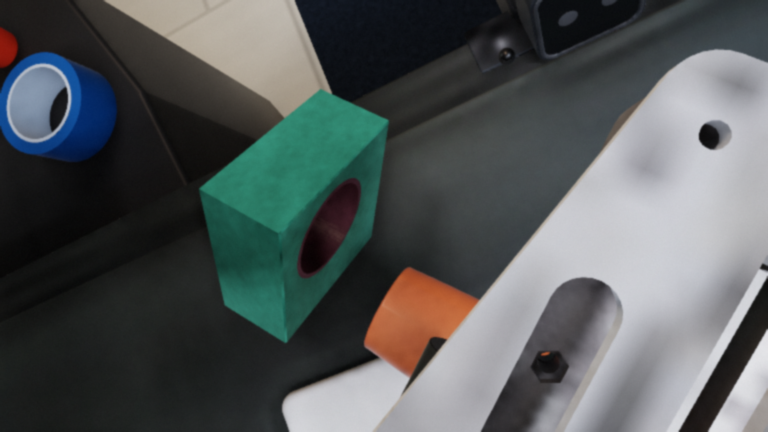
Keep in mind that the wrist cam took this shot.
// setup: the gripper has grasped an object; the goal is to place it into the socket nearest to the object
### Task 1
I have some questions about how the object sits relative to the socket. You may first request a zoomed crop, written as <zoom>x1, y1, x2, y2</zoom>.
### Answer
<zoom>180, 80, 470, 370</zoom>
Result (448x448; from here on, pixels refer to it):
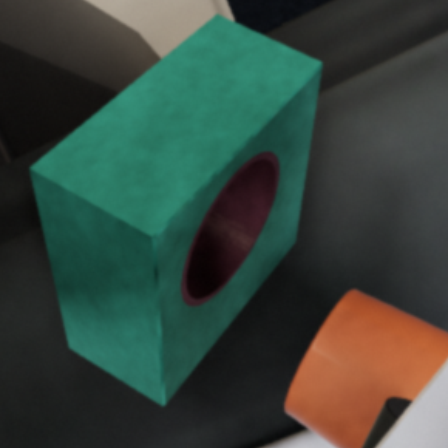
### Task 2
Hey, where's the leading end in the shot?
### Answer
[320, 349]
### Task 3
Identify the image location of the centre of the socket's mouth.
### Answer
[233, 229]
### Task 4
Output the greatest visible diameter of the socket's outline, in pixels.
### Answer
157 px
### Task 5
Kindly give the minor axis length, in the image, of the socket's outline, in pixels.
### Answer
52 px
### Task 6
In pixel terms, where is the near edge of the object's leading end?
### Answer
[308, 346]
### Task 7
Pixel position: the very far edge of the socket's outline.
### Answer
[252, 243]
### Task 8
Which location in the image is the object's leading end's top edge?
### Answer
[354, 287]
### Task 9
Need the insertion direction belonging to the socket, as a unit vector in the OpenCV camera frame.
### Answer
[-0.86, -0.44, 0.25]
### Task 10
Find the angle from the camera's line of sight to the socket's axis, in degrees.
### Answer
71 deg
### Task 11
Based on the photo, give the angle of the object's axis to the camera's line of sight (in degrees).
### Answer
81 deg
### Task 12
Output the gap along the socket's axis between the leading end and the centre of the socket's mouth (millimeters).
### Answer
32.5 mm
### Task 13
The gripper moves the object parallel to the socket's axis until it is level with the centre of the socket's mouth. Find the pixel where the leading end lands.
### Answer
[210, 287]
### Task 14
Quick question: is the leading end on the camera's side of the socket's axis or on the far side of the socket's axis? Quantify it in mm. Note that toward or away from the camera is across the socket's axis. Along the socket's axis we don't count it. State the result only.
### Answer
far side, 6.9 mm
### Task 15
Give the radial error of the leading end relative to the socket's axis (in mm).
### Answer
16.9 mm
